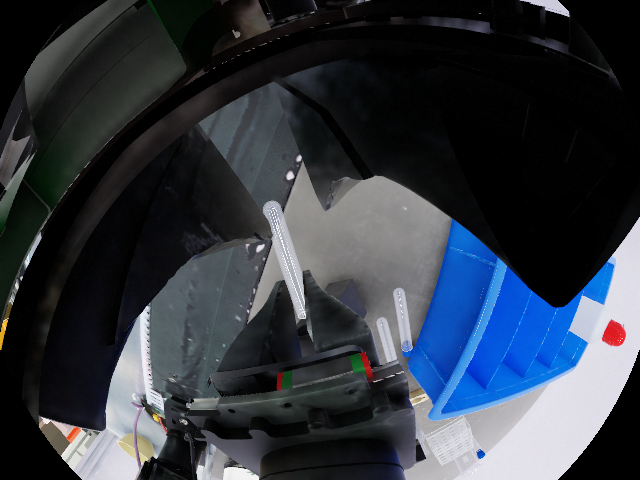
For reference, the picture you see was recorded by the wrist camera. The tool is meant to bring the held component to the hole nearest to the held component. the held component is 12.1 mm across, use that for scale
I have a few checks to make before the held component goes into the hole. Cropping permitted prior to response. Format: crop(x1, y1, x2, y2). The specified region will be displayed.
crop(240, 230, 360, 350)
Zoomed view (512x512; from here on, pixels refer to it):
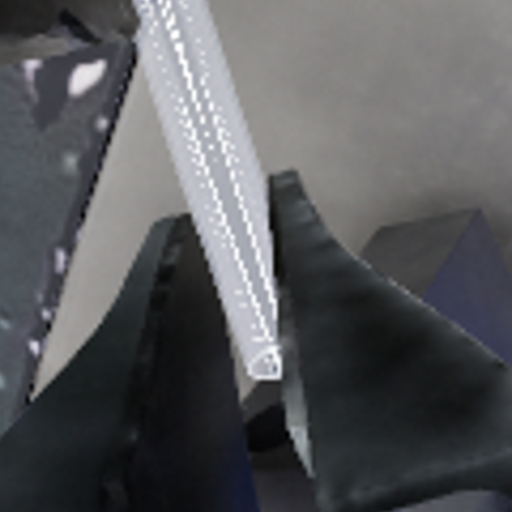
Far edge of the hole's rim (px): (267, 407)
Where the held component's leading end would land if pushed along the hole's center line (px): (314, 414)
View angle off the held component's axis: 68°
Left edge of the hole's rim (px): (237, 445)
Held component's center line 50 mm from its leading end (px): (180, 50)
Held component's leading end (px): (285, 360)
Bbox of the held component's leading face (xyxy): [247, 341, 322, 379]
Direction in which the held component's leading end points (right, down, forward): [0.29, 0.95, 0.09]
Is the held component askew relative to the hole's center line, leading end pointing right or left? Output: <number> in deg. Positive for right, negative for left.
-8
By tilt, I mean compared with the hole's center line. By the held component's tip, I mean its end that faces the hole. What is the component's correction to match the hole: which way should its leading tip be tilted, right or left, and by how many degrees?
Right, 8 degrees
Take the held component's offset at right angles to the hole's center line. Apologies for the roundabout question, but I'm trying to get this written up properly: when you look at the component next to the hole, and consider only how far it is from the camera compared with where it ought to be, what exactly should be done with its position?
Move it farther from the camera
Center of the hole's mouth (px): (276, 425)
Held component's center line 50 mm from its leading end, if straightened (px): (136, 69)
